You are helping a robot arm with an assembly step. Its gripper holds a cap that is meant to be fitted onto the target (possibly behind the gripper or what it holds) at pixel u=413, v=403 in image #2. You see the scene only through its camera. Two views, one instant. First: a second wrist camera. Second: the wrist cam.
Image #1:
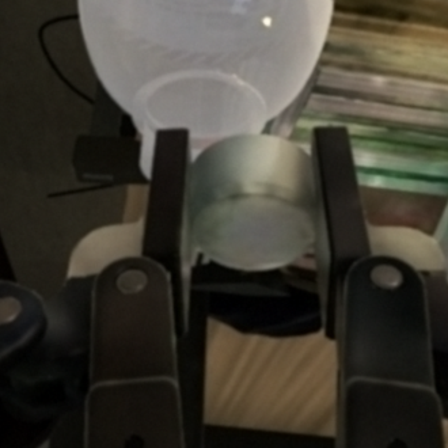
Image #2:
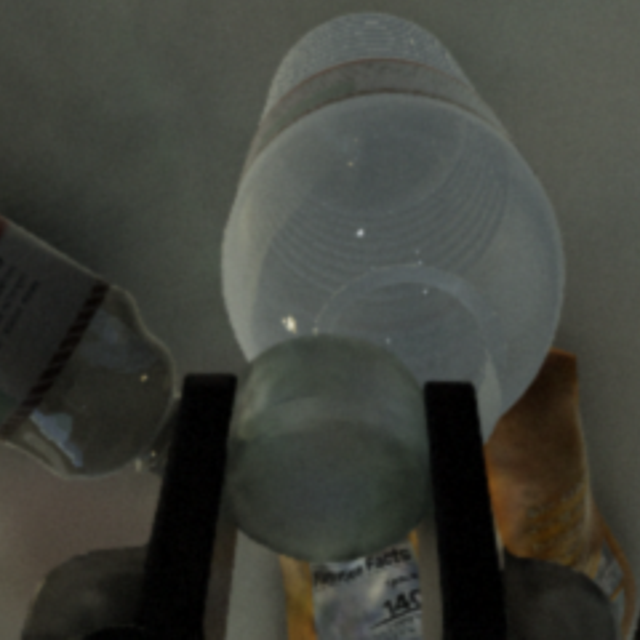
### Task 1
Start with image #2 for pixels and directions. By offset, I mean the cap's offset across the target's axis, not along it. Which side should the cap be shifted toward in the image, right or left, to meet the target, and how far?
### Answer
Right, 12.0 mm

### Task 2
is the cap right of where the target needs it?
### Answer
no

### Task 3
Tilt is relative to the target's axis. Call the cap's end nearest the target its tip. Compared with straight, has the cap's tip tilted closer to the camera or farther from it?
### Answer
Closer to the camera.

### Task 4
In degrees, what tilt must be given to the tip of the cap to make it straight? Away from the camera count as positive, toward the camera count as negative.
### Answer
+9°
